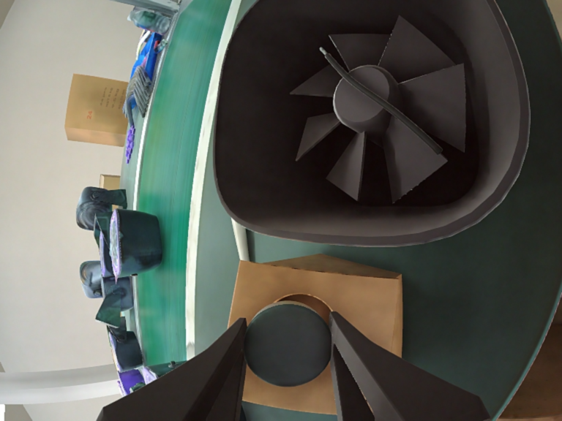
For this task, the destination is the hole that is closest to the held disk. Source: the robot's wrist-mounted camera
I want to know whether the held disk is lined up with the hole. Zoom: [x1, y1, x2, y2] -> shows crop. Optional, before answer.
[220, 250, 390, 420]
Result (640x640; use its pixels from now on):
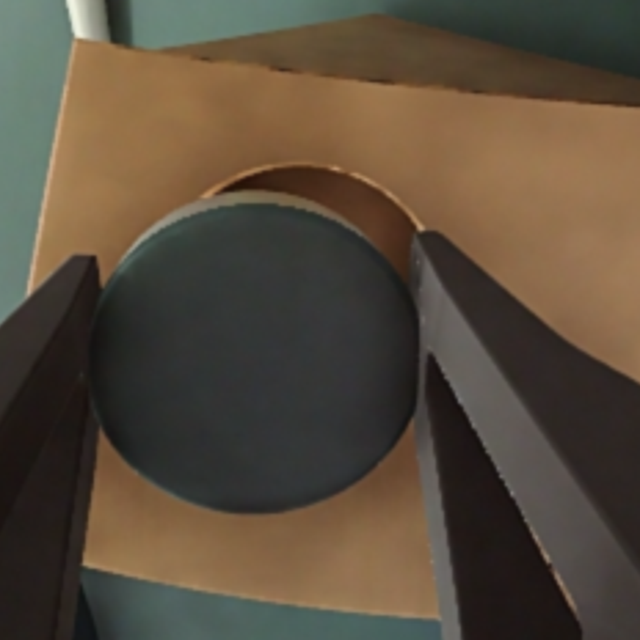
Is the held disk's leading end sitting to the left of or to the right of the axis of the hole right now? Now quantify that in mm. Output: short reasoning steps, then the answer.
Leading end at x=253, y=335, hole at x=296, y=307
Gap along the axis ≈ 7.5 mm
Pushed straight in, it lands at x=257, y=328
Its miss has a component of 38.8 px left
Scale that way ≈ 7.49 px/mm
Offset = 38.8 / 7.49 = 5.2 mm
=> Left, 5.2 mm
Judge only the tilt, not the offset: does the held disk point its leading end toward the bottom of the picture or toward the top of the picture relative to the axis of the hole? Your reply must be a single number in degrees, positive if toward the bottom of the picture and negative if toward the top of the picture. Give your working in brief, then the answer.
Leading end at x=253, y=335
10 mm back along its center line: x=254, y=356
If it were straight, that would be at x=246, y=346
The difference has a component of 10.2 px toward the bottom of the picture
At about 8.13 px/mm, that's 10.2 / 8.13 = 1.3 mm
Its tail end leans asin(1.3 / 10) = 7° that way, so its leading end points toward the top of the picture
=> -7
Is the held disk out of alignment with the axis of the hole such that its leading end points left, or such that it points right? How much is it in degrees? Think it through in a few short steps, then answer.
Leading end at x=253, y=335
10 mm back along its center line: x=254, y=356
If it were straight, that would be at x=246, y=346
The difference has a component of 8.0 px right
At about 8.63 px/mm, that's 8.0 / 8.63 = 0.9 mm
Its tail end leans asin(0.9 / 10) = 5° that way, so its leading end points left
=> Left, 5 degrees
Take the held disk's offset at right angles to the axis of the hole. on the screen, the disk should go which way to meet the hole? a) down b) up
b
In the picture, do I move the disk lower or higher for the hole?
Move it higher in the picture.
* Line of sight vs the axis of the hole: 6 degrees
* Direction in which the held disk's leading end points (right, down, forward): [0.01, 0.25, 0.97]
